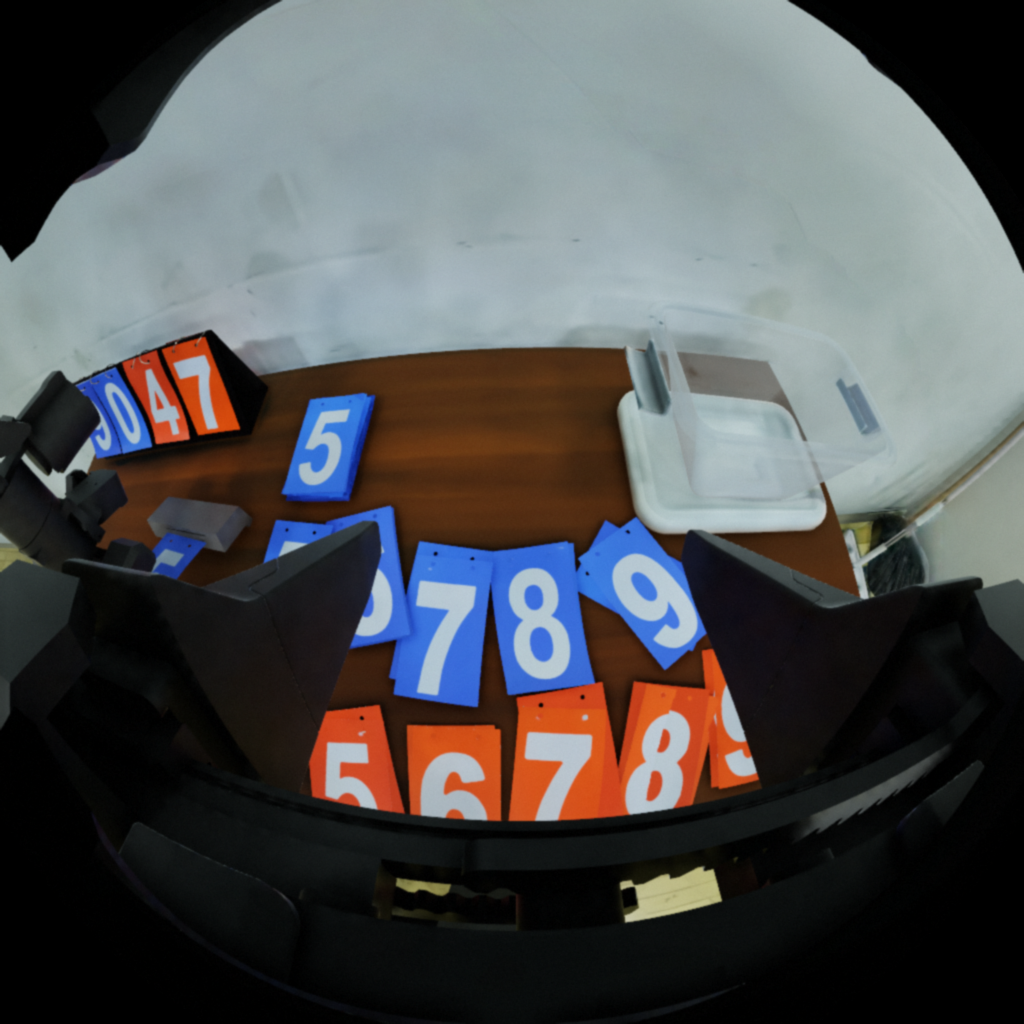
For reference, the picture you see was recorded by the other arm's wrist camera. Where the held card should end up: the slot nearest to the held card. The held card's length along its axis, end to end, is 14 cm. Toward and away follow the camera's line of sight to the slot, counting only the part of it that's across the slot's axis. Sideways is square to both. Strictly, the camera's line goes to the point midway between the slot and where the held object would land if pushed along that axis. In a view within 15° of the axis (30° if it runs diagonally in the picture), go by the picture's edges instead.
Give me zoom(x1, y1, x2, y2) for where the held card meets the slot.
zoom(140, 500, 240, 600)
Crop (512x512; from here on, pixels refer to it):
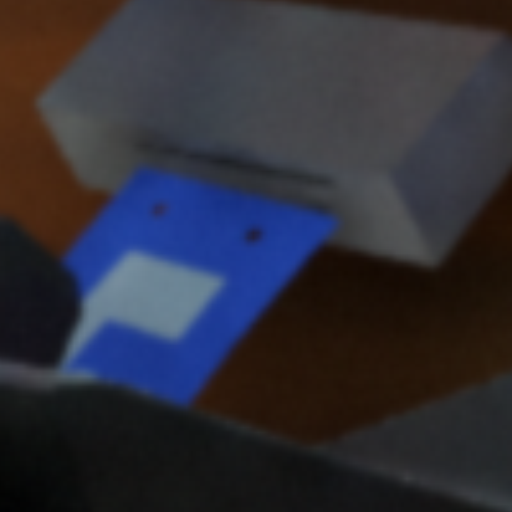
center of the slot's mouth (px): (227,162)
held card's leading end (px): (235,188)
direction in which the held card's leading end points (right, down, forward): [0.13, -0.63, 0.76]
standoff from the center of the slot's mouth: 0.0023 m
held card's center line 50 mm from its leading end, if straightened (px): (111,345)
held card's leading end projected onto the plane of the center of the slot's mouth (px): (240,181)

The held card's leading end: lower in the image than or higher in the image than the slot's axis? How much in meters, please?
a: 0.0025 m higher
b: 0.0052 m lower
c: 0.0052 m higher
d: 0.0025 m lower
b

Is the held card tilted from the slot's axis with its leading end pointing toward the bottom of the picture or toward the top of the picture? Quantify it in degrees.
down, 0.4°

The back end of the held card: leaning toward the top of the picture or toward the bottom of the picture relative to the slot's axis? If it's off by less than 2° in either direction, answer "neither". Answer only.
neither
